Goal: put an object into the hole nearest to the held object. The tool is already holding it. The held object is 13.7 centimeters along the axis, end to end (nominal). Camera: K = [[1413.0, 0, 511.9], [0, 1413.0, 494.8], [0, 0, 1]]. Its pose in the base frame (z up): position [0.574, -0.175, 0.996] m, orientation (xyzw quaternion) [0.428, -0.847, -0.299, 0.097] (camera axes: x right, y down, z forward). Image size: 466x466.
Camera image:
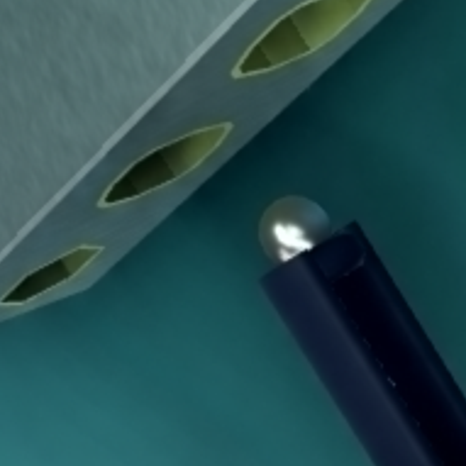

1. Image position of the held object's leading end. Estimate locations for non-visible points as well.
(275, 200)
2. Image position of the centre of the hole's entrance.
(165, 165)
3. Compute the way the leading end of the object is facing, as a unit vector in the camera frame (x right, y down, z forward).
[-0.52, -0.84, -0.19]
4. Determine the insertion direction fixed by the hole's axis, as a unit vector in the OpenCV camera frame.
[-0.53, -0.84, -0.09]
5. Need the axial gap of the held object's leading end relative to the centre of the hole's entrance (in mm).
9 mm
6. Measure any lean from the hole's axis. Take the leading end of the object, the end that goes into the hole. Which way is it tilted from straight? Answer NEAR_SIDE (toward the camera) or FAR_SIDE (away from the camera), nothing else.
NEAR_SIDE
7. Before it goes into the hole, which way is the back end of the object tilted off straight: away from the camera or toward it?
The back end is tilted 5.8° away from the camera.
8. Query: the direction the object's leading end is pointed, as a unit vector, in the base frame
[0.95, -0.05, -0.30]
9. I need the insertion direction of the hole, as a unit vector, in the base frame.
[0.93, 0.00, -0.38]
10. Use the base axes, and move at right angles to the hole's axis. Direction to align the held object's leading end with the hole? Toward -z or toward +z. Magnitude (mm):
+z, 2 mm
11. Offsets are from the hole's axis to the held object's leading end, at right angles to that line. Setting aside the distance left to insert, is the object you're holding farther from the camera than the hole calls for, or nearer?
Nearer
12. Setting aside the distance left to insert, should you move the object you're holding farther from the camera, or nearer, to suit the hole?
Farther
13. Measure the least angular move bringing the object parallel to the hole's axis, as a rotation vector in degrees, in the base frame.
[1, 5, 3]
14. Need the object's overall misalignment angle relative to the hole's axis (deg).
5.9°
